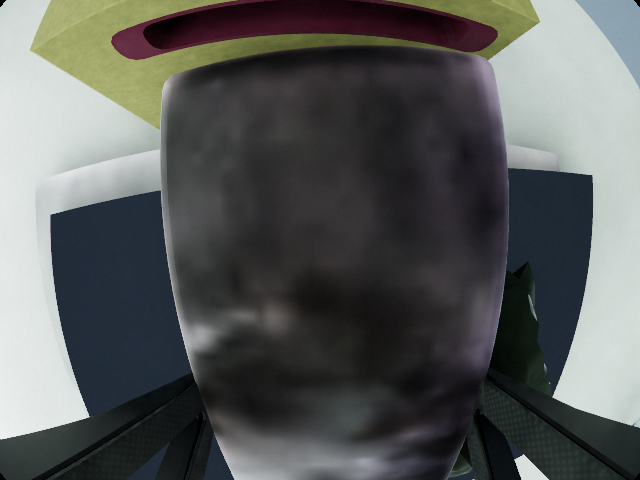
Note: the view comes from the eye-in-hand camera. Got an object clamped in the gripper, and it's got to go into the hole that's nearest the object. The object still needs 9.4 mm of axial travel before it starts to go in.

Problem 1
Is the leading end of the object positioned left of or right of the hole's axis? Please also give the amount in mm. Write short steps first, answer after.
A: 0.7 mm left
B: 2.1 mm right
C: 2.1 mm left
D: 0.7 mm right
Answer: Leading end at (323, 50), hole at (311, 15)
Gap along the axis ≈ 9.4 mm
Pushed straight in, it lands at (321, 19)
Its miss has a component of 9.5 px right
Scale that way ≈ 4.49 px/mm
Offset = 9.5 / 4.49 = 2.1 mm
=> B

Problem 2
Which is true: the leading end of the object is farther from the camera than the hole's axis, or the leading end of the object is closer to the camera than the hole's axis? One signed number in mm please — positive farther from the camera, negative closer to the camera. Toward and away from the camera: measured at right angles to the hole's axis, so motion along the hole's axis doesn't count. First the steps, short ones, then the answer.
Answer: Leading end at (323, 50), hole at (311, 15)
Gap along the axis ≈ 9.4 mm
Pushed straight in, it lands at (321, 19)
Its miss has a component of 4.7 px farther from the camera
Scale that way ≈ 2.66 px/mm
Offset = 4.7 / 2.66 = 1.8 mm
=> 1.8

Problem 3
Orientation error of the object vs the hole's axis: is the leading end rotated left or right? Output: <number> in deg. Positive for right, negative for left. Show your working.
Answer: Leading end at (323, 50)
50 mm back along its center line: (335, 284)
If it were straight, that would be at (339, 288)
The difference has a component of 3.0 px left
At about 4.97 px/mm, that's 3.0 / 4.97 = 0.6 mm
Its rear end leans asin(0.6 / 50) = 1° that way, so its leading end points right
=> 1

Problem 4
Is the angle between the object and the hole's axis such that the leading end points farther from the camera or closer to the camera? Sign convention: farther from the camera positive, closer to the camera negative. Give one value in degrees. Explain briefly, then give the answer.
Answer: Leading end at (323, 50)
50 mm back along its center line: (335, 284)
If it were straight, that would be at (339, 288)
The difference has a component of 4.0 px farther from the camera
At about 1.28 px/mm, that's 4.0 / 1.28 = 3.1 mm
Its rear end leans asin(3.1 / 50) = 4° that way, so its leading end points closer to the camera
=> -4

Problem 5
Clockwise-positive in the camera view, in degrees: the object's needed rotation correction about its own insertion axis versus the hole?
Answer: 9°

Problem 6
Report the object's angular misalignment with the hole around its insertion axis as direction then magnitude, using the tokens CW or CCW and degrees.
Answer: CCW 9
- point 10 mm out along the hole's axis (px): (313, 48)
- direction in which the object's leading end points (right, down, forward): [-0.05, -0.99, -0.15]
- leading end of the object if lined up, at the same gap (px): (313, 46)
